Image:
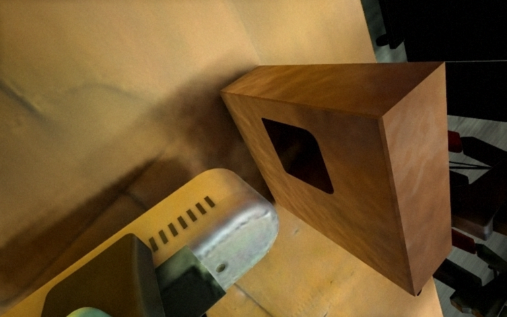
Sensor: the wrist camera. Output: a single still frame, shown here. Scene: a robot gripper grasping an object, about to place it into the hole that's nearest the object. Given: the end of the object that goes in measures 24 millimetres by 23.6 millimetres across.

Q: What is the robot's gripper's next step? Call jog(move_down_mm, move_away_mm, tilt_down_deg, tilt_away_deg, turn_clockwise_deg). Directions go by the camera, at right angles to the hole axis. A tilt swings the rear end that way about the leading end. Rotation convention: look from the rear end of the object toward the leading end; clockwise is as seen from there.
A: jog(-1.6, -1.8, 1, -1, -8)

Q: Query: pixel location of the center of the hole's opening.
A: [296, 155]

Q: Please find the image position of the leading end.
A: [257, 194]

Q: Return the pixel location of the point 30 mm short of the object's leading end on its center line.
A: [177, 259]

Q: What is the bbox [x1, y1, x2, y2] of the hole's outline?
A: [260, 117, 336, 198]

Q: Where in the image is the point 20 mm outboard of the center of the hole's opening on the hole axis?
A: [250, 193]

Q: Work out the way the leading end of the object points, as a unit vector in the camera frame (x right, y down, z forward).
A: [0.77, -0.57, 0.28]

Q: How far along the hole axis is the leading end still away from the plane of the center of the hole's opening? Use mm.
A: 17.9 mm

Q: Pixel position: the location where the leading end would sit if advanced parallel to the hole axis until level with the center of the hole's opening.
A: [298, 160]
